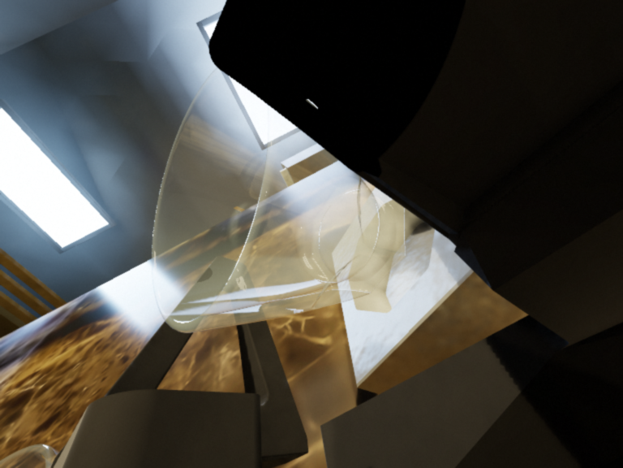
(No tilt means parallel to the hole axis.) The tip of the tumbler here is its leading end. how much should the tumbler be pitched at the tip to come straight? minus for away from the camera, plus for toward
+31.0°
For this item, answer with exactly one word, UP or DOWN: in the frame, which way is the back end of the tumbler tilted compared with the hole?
DOWN
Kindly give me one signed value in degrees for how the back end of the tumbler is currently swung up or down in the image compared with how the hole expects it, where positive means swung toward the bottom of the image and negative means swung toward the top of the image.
+5.5°
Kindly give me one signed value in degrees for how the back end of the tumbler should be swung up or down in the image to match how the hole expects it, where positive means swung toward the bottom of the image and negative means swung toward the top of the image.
-5.5°
